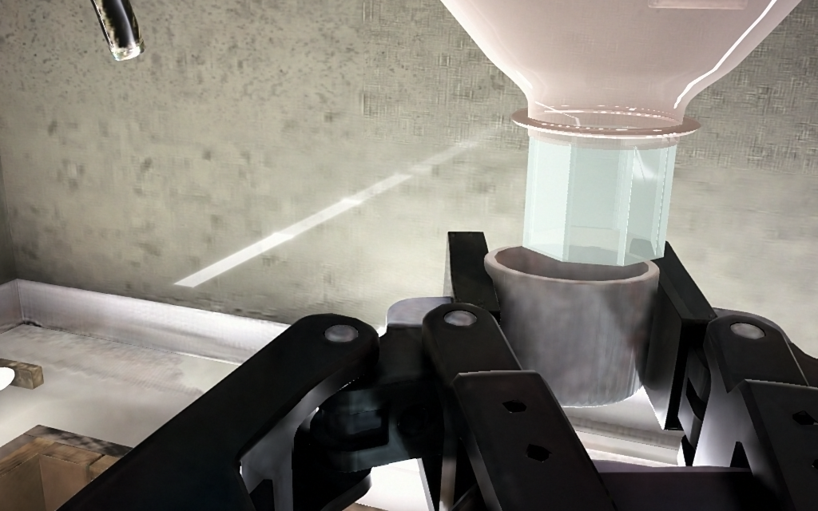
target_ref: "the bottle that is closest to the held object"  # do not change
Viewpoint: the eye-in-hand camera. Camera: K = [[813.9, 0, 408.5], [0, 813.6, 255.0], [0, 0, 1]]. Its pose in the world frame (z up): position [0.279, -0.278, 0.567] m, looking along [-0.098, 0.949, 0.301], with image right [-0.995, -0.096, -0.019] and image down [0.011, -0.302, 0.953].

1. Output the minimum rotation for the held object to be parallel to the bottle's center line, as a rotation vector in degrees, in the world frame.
[-4, -2, 0]

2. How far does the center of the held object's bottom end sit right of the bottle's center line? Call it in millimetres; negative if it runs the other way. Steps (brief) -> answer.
Leading end at (570, 260), bottle at (591, 243)
Gap along the axis ≈ 2.8 mm
Pushed straight on, it lands at (571, 245)
Its miss has a component of 18.8 px left
Scale that way ≈ 5.49 px/mm
Offset = 18.8 / 5.49 = 3.4 mm
=> -3.4

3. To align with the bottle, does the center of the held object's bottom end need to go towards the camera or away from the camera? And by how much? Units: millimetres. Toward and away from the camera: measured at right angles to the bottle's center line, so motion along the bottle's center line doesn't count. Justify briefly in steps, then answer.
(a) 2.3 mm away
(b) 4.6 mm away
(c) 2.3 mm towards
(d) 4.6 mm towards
Leading end at (570, 260), bottle at (591, 243)
Gap along the axis ≈ 2.8 mm
Pushed straight on, it lands at (571, 245)
Its miss has a component of 3.5 px towards the camera
Scale that way ≈ 1.5 px/mm
Offset = 3.5 / 1.5 = 2.3 mm
=> a

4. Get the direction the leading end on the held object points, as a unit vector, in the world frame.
[-0.03, 0.06, -1.00]

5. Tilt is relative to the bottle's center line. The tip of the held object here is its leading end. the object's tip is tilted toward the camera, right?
no

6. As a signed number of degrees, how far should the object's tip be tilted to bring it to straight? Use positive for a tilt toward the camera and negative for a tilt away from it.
+4°

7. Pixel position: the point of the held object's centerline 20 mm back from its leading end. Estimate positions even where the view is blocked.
(561, 360)

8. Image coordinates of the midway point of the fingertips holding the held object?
(550, 279)

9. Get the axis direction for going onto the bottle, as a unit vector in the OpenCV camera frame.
[0.02, -0.95, -0.30]

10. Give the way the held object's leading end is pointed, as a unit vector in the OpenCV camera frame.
[0.04, -0.97, -0.24]

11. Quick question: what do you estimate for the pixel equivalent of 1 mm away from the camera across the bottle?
1.5

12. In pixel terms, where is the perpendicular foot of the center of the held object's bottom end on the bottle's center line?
(589, 257)

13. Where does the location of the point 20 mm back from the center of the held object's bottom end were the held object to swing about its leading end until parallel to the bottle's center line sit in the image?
(562, 358)

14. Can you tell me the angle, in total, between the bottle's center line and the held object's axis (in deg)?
4°
